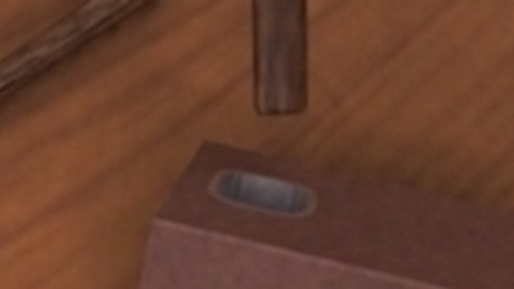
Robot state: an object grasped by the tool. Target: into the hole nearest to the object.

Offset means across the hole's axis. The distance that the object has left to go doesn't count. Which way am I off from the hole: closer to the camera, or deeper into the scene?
Closer to the camera.

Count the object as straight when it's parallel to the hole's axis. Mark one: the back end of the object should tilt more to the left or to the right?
right

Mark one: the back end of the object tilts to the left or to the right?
left

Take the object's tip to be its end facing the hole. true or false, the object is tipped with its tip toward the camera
true

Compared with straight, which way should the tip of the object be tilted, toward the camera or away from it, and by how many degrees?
Away from the camera, 16.1°

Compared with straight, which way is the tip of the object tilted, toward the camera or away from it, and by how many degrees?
Toward the camera, 16.1°
